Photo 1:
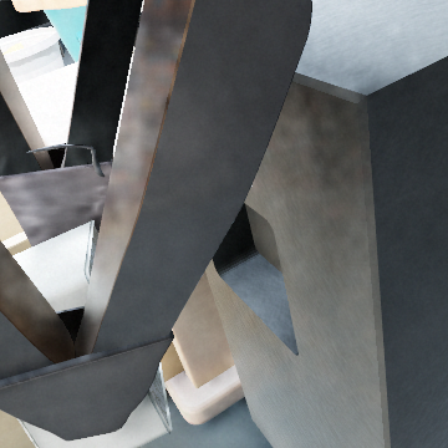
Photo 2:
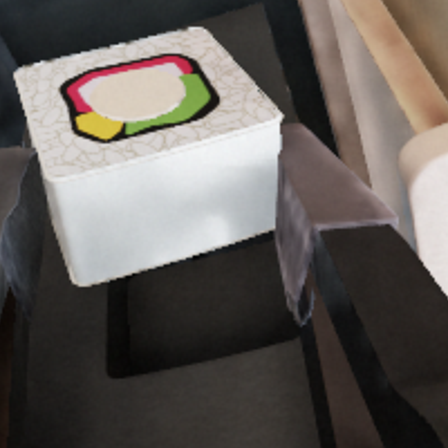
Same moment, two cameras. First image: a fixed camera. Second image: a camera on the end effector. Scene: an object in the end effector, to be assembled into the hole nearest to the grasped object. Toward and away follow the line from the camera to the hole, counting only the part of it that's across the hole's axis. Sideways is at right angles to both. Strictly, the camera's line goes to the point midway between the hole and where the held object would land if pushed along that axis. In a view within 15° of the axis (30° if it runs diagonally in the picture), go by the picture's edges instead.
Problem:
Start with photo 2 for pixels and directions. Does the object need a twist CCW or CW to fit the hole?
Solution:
It needs a 17° twist CW.
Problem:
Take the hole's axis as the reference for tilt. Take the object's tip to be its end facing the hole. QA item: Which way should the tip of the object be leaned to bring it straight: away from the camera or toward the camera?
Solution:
The tip should be leaned 2° away from the camera.
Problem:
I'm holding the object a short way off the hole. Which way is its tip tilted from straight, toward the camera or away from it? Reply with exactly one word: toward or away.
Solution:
toward
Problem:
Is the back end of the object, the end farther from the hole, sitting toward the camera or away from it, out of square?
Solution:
Away from it
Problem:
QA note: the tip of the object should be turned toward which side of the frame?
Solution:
Right
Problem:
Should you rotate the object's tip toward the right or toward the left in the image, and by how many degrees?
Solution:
Toward the right, 13°
